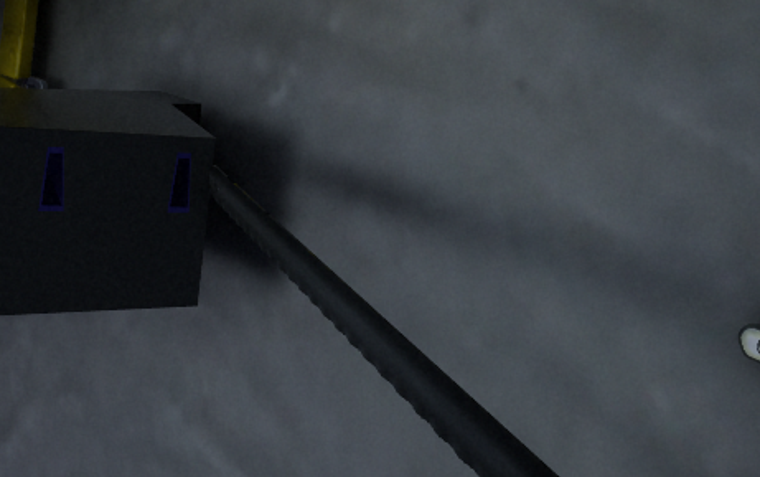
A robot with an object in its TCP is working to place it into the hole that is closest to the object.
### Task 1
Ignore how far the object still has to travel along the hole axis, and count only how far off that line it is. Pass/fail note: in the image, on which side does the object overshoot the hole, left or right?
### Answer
Right
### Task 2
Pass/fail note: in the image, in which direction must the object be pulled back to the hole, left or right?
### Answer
Left
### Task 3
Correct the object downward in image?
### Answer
Yes
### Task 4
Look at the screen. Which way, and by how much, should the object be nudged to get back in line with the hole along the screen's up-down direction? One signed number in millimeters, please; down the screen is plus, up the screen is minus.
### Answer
+1.2 mm
